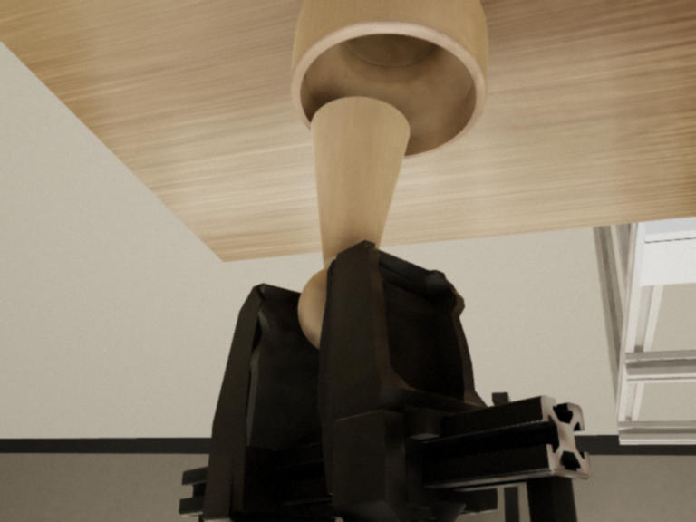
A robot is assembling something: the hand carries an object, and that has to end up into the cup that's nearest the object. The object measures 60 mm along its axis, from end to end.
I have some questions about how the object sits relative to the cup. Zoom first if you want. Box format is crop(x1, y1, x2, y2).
crop(120, 0, 510, 390)
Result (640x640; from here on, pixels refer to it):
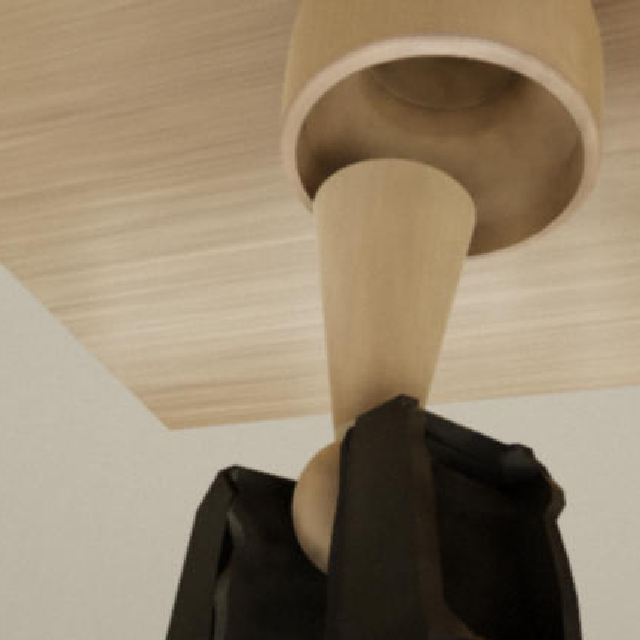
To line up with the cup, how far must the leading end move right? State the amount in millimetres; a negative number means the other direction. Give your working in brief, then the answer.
Leading end at (394, 213), cup at (438, 166)
Gap along the axis ≈ 2.8 mm
Pushed straight in, it lands at (395, 199)
Its miss has a component of 40.7 px left
Scale that way ≈ 6.59 px/mm
Offset = 40.7 / 6.59 = 6.2 mm
Answer: 6.2
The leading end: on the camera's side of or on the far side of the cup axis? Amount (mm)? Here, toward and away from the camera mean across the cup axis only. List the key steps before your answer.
Leading end at (394, 213), cup at (438, 166)
Gap along the axis ≈ 2.8 mm
Pushed straight in, it lands at (395, 199)
Its miss has a component of 35.8 px away from the camera
Scale that way ≈ 4.49 px/mm
Offset = 35.8 / 4.49 = 8.0 mm
Answer: far side, 8.0 mm
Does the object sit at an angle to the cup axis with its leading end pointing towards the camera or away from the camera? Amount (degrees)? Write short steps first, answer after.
If it were straight, the object would be seen about 50° from end-on
It's seen about 51° from end-on
Its rear end leans 51 - 50 = 1° away from the camera, so its leading end points towards the camera
Answer: towards, 1°
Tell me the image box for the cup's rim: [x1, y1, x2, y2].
[297, 52, 583, 255]
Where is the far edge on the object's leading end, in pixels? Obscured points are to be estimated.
(392, 262)
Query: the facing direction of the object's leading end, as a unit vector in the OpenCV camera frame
[0.08, -0.88, 0.47]
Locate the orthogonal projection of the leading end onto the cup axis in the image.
(437, 180)
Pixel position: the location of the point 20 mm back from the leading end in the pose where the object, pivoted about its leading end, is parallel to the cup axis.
(385, 321)
